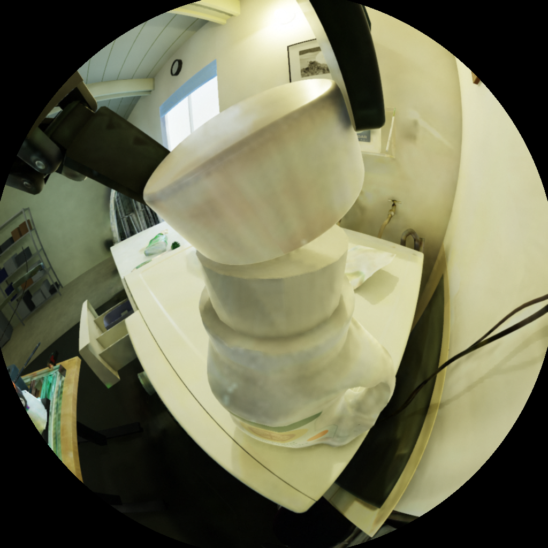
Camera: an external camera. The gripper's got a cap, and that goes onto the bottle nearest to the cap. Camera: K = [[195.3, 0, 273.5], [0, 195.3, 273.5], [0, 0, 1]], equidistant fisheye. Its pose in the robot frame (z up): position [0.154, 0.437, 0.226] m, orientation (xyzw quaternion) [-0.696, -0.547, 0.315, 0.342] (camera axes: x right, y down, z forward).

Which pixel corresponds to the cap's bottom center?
(269, 186)

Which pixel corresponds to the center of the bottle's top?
(271, 233)

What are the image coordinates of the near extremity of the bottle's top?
(274, 278)

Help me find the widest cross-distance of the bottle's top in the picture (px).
153

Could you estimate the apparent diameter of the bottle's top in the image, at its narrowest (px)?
66

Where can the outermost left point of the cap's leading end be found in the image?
(198, 219)

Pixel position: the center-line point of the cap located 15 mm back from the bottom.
(247, 150)

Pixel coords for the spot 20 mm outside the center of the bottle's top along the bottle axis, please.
(267, 178)

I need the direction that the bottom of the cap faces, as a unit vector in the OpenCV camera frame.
[0.41, 0.45, 0.79]

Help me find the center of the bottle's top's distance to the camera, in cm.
7.2 cm

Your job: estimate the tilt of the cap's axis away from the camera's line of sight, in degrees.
59

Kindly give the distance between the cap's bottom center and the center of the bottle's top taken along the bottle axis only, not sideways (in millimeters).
17.4

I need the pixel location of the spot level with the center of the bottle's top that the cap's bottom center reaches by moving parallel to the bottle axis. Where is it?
(272, 233)

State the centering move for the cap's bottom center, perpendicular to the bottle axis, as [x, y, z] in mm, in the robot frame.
[0.2, -0.4, 0.0]

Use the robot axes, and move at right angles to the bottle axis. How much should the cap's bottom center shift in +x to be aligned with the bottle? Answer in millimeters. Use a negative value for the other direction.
+0.2

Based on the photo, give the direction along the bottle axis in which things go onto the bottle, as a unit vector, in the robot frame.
[0.00, 0.00, -1.00]

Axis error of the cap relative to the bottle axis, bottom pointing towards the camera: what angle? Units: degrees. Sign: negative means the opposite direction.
-25

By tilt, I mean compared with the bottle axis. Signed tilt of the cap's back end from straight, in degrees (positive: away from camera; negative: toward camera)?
-25°

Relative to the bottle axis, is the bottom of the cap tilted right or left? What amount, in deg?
22° right

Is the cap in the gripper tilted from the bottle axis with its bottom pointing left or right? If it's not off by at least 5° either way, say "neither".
Right

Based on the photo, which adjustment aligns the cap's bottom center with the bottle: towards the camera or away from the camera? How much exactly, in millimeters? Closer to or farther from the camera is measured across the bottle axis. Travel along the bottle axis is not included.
0.3 mm towards

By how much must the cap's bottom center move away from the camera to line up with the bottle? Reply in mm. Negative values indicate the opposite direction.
-0.3
